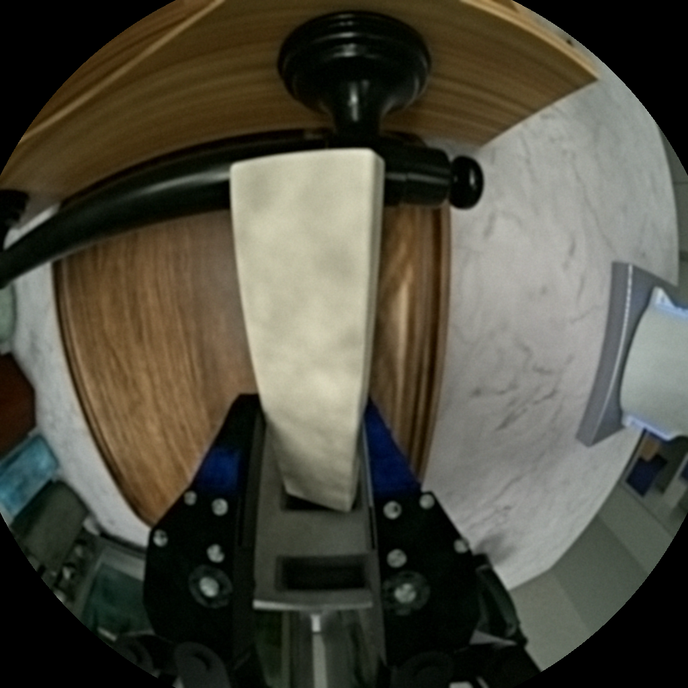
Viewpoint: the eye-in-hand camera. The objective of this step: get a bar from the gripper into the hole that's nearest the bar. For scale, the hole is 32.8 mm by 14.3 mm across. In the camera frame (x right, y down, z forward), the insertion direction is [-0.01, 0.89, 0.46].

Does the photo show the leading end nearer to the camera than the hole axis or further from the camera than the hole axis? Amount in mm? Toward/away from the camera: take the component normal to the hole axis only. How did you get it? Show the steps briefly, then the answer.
Leading end at (321, 493), hole at (321, 496)
Gap along the axis ≈ 2.8 mm
Pushed straight in, it lands at (321, 496)
Its miss has a component of 0.4 px further from the camera
Scale that way ≈ 1.78 px/mm
Offset = 0.4 / 1.78 = 0.2 mm
So: 0.2 mm further

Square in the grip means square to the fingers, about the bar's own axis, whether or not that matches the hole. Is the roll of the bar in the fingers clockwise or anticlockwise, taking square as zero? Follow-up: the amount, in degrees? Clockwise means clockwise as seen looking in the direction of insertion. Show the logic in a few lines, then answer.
Across its leading end, its midline runs from (291, 483) to (352, 502)
Square in the fingers, that would run from (288, 492) to (353, 492)
So it's rolled about 21° clockwise
So: 21° clockwise

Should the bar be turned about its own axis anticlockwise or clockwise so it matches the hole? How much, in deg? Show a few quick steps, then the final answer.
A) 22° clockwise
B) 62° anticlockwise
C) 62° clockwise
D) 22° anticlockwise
Across its leading end, its midline runs from (291, 483) to (352, 502)
Matched to the hole, that would run from (288, 493) to (353, 492)
So it's rolled about 22° clockwise
So: D

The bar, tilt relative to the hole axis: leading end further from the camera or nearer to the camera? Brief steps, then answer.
Leading end at (321, 493)
50 mm back along its center line: (314, 425)
If it were straight, that would be at (313, 417)
The difference has a component of 7.8 px nearer to the camera
At about 2.12 px/mm, that's 7.8 / 2.12 = 3.7 mm
Its rear end leans asin(3.7 / 50) = 4° that way, so its leading end points further from the camera
So: Further
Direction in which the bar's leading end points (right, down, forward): [-0.02, 0.85, 0.52]
